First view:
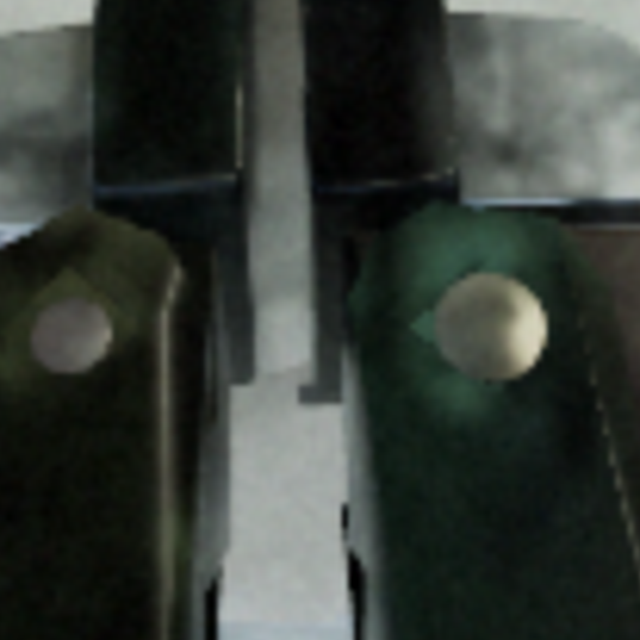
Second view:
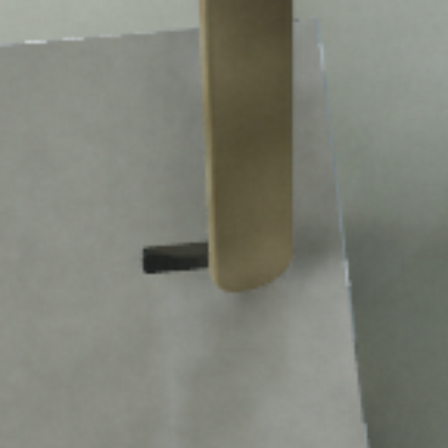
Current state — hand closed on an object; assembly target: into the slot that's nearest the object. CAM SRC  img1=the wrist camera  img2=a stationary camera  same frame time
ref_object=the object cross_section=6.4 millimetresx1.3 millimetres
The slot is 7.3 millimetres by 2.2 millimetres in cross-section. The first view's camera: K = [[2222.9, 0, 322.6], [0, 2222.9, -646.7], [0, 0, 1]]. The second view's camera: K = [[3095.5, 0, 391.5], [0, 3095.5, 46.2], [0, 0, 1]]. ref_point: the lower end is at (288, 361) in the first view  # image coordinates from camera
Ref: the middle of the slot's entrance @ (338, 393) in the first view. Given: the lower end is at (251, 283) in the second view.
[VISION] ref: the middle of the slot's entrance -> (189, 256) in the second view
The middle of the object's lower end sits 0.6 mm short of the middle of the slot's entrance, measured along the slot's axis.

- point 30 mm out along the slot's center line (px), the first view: (338, 214)
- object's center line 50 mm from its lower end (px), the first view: (278, 154)
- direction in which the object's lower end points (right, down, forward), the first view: [0.00, 0.65, 0.76]
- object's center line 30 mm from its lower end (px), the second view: (247, 58)
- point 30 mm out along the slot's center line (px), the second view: (182, 102)
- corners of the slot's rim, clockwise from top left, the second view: (140, 247), (235, 238), (238, 265), (143, 274)
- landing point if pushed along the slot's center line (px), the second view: (251, 286)
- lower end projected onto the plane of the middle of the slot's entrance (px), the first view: (288, 364)
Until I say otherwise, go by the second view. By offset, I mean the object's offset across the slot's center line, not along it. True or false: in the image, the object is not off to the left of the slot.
True
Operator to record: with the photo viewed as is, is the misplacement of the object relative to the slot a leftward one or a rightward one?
Rightward
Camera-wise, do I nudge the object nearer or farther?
farther
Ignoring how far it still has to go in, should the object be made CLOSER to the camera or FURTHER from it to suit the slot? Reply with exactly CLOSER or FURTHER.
FURTHER
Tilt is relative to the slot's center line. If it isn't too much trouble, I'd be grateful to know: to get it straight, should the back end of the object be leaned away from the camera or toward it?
Toward
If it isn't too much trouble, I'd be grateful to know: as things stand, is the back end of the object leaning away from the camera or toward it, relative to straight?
Away
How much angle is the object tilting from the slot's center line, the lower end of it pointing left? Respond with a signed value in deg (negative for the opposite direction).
0
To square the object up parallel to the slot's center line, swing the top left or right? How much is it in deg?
0°
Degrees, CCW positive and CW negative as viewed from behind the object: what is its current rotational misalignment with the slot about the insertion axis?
14°
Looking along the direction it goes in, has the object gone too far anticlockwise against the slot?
Yes
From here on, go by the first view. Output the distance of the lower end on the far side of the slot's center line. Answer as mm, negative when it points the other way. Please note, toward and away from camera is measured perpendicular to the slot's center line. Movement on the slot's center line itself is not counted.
2.7
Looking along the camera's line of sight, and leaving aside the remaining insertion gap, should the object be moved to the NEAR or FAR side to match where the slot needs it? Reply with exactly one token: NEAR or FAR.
NEAR
